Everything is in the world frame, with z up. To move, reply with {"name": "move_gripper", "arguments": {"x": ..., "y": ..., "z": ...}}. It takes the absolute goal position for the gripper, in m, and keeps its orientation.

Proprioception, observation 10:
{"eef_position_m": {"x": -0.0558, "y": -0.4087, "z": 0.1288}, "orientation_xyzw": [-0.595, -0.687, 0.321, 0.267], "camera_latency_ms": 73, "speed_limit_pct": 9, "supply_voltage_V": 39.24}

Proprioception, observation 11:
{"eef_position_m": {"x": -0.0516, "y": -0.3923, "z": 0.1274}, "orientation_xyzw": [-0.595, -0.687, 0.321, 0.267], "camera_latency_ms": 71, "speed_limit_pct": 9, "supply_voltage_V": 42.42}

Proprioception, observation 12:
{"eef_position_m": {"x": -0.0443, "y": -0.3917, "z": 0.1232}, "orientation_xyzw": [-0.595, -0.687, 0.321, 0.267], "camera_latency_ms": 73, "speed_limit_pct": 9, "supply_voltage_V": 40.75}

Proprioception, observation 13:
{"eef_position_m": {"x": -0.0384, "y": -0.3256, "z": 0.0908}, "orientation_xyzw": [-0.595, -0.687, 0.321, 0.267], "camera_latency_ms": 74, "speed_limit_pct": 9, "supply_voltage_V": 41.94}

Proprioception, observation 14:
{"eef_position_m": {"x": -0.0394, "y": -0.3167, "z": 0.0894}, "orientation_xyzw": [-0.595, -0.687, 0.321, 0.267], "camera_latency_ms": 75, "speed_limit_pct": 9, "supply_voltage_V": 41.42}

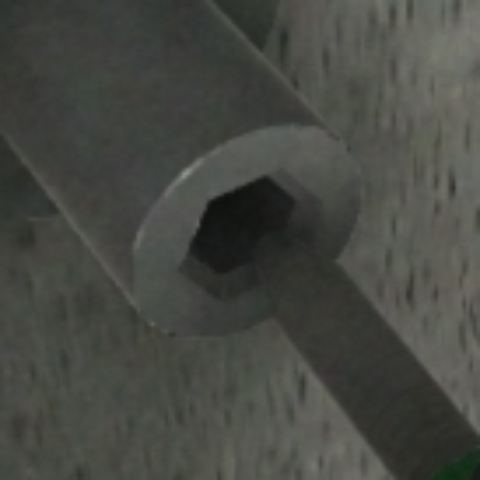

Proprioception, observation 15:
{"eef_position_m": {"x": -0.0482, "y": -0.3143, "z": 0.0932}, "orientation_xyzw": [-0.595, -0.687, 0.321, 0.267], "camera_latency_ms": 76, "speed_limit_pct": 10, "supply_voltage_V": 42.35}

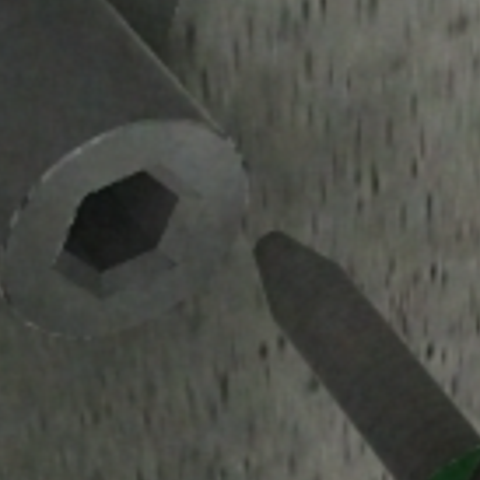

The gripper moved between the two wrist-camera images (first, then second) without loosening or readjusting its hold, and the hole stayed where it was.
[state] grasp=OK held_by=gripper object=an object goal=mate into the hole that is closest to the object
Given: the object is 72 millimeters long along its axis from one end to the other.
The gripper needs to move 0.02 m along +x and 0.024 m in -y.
{"name": "move_gripper", "arguments": {"x": -0.0282, "y": -0.3383, "z": 0.0932}}
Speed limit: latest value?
10%
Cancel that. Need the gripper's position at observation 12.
{"x": -0.0443, "y": -0.3917, "z": 0.1232}
